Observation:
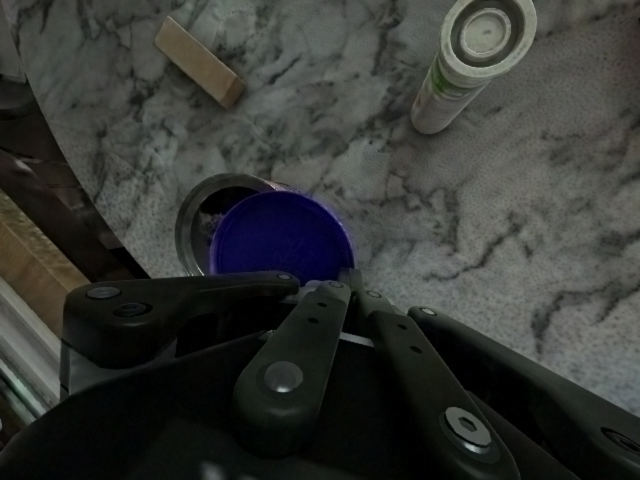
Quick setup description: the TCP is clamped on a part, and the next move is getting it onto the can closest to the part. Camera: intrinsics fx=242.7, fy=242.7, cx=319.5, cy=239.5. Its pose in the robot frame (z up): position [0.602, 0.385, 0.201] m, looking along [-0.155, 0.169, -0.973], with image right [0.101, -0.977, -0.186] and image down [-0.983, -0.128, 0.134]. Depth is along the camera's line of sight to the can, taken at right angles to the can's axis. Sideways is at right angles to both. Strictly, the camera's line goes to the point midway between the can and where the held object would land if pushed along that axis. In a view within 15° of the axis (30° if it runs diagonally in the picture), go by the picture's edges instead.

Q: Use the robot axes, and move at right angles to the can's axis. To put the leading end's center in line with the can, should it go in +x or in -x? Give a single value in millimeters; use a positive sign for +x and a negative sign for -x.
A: +9.2
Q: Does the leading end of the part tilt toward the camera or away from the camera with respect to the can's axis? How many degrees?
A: 0 deg
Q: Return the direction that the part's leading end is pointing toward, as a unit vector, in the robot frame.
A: [-0.03, -0.02, -1.00]
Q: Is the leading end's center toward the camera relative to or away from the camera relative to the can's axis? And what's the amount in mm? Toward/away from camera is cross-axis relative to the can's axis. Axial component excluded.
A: Toward, 23.8 mm
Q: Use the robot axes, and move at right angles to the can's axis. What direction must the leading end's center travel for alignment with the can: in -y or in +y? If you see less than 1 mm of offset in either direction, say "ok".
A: +y
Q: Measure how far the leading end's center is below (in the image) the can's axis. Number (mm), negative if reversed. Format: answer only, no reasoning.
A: +24.3
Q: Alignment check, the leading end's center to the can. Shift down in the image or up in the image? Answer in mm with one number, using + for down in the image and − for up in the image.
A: -24.3
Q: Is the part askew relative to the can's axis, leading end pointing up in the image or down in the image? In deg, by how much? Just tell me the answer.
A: Down, 2 deg
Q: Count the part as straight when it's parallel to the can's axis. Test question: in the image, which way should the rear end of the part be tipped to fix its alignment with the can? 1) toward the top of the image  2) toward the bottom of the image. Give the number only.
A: 2
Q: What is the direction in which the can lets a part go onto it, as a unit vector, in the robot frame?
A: [0.00, 0.00, -1.00]
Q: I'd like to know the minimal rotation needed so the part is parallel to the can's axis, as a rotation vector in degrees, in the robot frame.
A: [1, -1, 0]
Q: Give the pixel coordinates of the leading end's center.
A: (282, 265)
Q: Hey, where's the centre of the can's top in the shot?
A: (234, 242)
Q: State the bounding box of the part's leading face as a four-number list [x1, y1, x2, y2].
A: [218, 193, 353, 333]
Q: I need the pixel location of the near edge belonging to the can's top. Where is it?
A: (295, 214)
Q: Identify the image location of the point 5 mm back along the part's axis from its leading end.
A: (279, 267)
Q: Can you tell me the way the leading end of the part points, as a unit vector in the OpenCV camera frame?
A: [0.20, -0.11, 0.97]
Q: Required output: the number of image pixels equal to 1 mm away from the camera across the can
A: 1.4
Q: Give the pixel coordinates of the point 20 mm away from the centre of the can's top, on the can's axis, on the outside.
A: (215, 248)
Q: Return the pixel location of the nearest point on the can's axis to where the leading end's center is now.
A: (233, 243)
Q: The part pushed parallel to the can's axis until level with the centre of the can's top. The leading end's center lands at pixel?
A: (283, 264)
